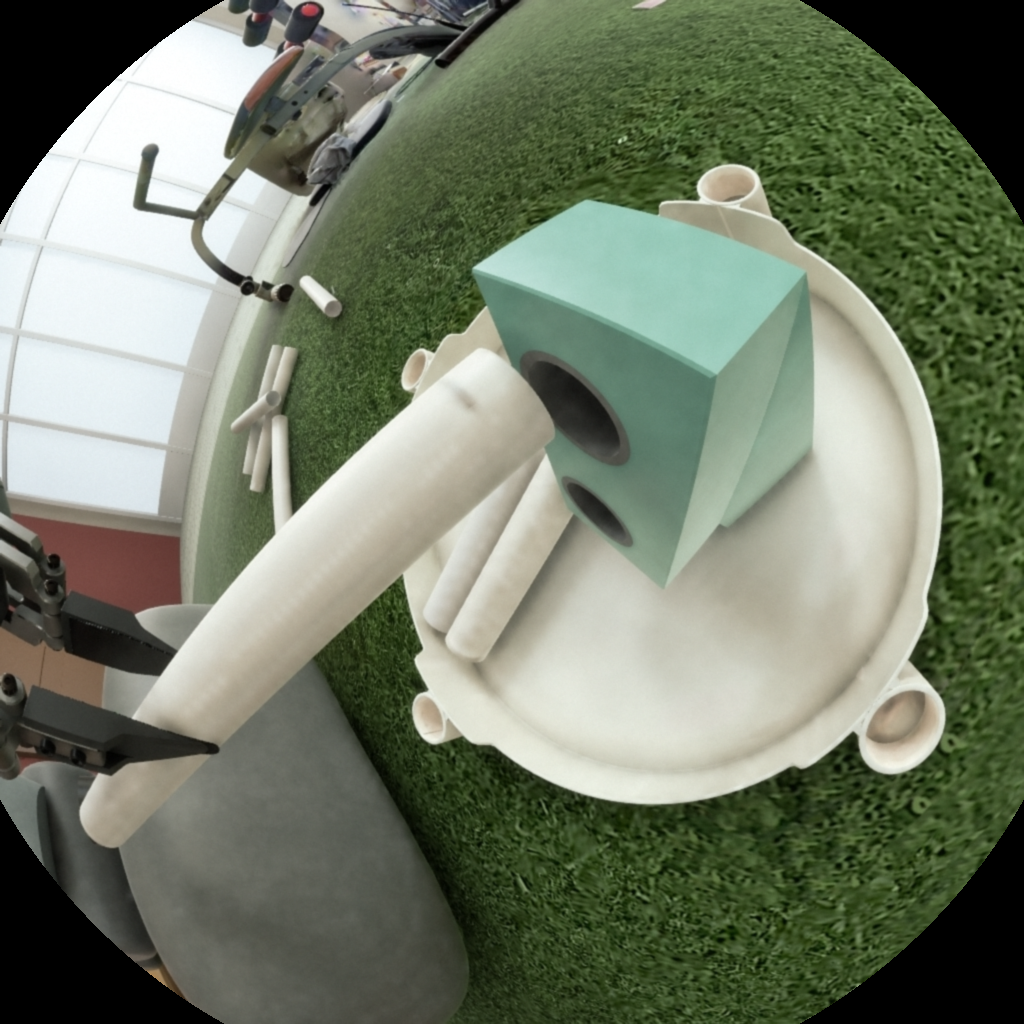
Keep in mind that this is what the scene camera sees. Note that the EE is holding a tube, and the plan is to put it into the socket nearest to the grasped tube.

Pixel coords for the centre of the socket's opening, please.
(572, 410)
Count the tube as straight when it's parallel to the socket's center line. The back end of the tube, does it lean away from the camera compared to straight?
Yes
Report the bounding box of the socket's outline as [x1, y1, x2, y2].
[528, 360, 620, 456]
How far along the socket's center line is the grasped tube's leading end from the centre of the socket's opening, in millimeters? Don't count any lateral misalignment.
6 mm
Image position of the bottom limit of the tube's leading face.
(553, 438)
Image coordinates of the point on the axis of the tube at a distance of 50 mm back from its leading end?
(364, 527)
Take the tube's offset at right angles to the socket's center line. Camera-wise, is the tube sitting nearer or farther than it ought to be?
farther
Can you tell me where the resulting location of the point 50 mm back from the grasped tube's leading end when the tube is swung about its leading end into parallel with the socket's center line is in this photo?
(367, 533)
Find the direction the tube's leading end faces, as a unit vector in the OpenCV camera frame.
[0.74, -0.67, 0.06]
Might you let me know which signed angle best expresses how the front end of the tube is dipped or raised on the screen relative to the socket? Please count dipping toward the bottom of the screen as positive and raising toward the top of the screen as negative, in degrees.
+2°
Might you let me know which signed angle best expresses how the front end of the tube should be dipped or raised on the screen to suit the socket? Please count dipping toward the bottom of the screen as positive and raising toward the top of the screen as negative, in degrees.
-2°
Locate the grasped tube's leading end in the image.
(515, 394)
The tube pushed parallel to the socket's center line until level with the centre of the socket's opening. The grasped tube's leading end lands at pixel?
(532, 378)
